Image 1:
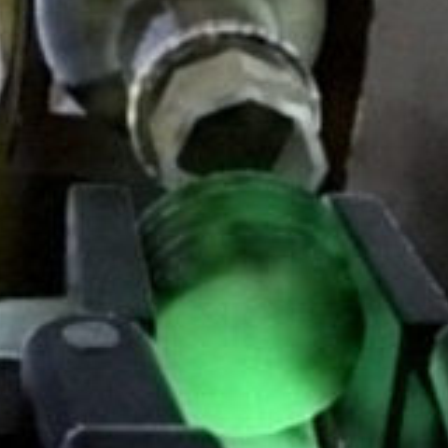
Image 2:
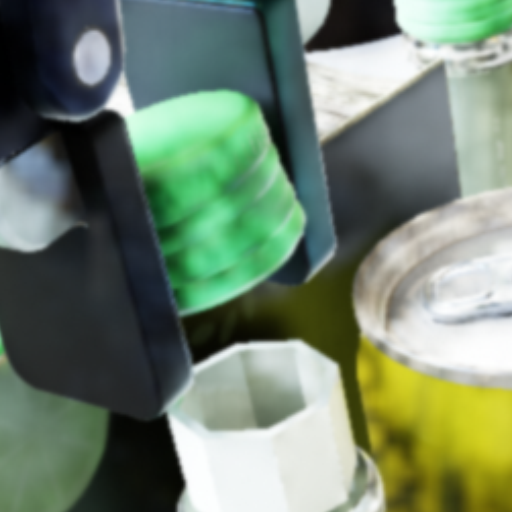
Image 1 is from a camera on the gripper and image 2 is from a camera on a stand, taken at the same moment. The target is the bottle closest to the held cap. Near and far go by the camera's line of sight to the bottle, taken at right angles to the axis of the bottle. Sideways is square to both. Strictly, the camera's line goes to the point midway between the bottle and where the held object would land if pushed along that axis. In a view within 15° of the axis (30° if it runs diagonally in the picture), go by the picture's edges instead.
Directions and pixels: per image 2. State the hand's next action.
Tilt the held cap's back end 9° to the right and 8° nearer to the camera, pivoting on its leading end. Move the held cap 2.0 mm to the right and 5.8 mm nearer to the camera. Then guide it straight on.
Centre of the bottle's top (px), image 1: (244, 168)
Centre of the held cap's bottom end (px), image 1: (231, 256)
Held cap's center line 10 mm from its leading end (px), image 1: (242, 313)
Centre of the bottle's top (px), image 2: (251, 387)
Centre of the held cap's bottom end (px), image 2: (205, 269)
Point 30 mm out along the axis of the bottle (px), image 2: (198, 161)
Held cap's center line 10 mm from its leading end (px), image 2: (172, 193)
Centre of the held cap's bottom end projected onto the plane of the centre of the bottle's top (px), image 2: (228, 365)
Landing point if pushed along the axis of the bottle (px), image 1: (216, 207)
